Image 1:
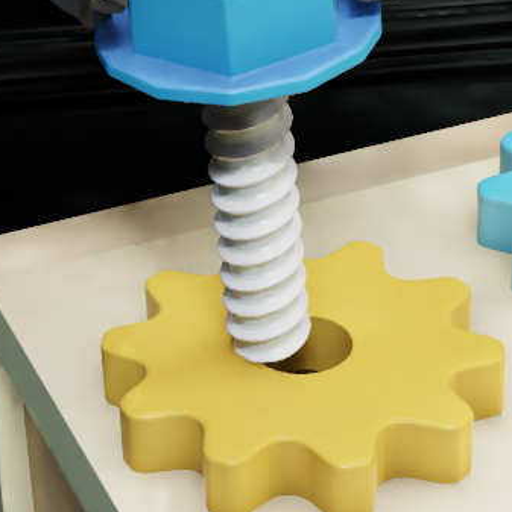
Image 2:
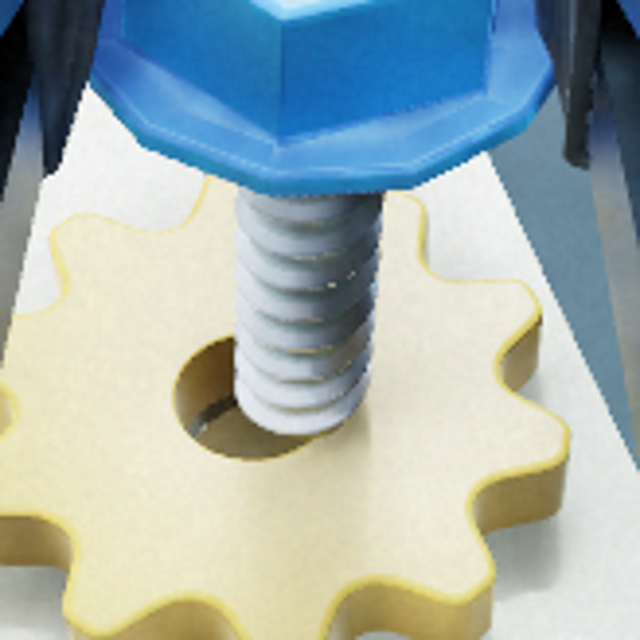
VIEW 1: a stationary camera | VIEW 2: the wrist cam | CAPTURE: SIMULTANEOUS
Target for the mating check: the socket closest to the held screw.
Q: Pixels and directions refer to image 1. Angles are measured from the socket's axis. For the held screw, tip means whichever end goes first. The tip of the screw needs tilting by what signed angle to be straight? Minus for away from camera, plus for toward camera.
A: +2°
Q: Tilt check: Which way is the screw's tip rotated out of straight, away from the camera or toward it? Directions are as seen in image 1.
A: The tip is rotated 2° away from the camera.
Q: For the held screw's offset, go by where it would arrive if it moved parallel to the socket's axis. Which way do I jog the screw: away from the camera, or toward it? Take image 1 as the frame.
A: away
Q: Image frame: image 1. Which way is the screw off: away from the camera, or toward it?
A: toward
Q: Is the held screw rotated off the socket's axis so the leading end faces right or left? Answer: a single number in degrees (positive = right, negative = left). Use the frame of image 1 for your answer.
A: 3
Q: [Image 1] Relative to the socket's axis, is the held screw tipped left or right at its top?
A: Left
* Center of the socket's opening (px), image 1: [301, 343]
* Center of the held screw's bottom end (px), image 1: [270, 342]
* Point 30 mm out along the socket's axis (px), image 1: [297, 149]
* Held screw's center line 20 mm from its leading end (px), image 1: [258, 216]
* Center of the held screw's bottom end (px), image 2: [302, 388]
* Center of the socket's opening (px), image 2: [253, 395]
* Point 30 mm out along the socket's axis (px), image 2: [231, 177]
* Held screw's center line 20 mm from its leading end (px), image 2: [307, 245]
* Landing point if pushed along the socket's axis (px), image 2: [302, 393]
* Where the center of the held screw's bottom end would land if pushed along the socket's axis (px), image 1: [271, 347]
